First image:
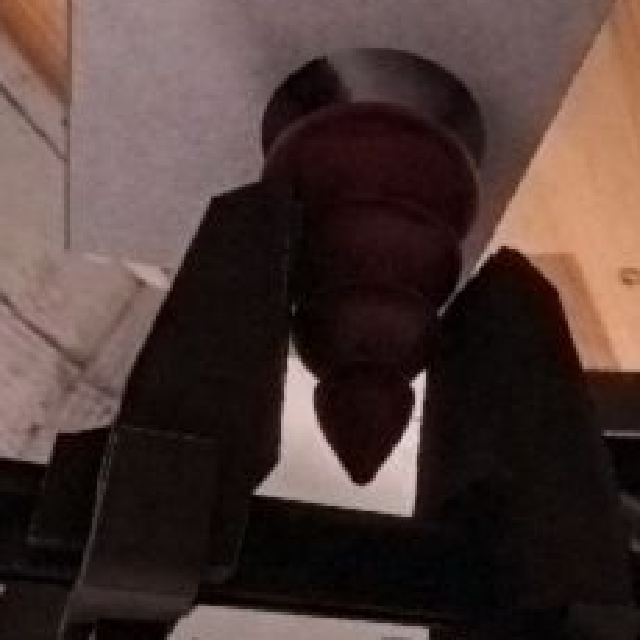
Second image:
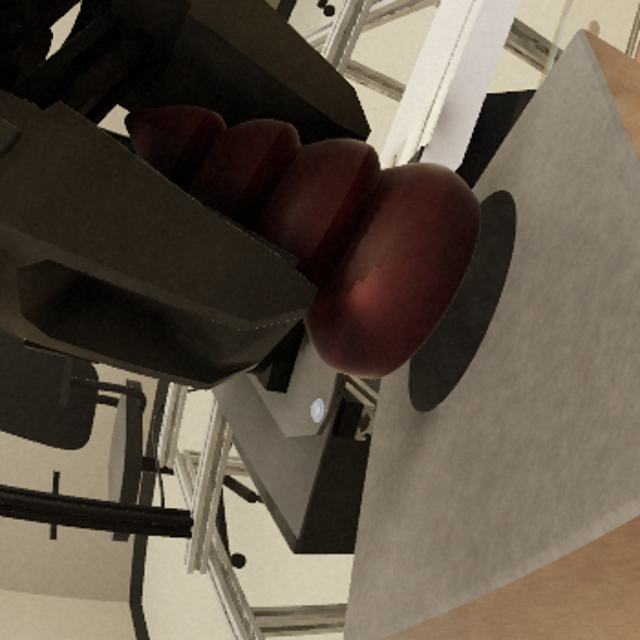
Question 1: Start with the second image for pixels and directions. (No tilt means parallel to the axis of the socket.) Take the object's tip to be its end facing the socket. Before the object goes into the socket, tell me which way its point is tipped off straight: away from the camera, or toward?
Away

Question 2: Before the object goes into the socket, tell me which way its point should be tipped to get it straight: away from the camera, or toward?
Toward

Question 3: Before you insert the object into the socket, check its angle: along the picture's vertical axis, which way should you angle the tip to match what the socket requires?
Up

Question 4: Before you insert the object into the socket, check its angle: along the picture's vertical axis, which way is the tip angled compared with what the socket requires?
Down

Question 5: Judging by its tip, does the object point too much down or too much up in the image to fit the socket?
down
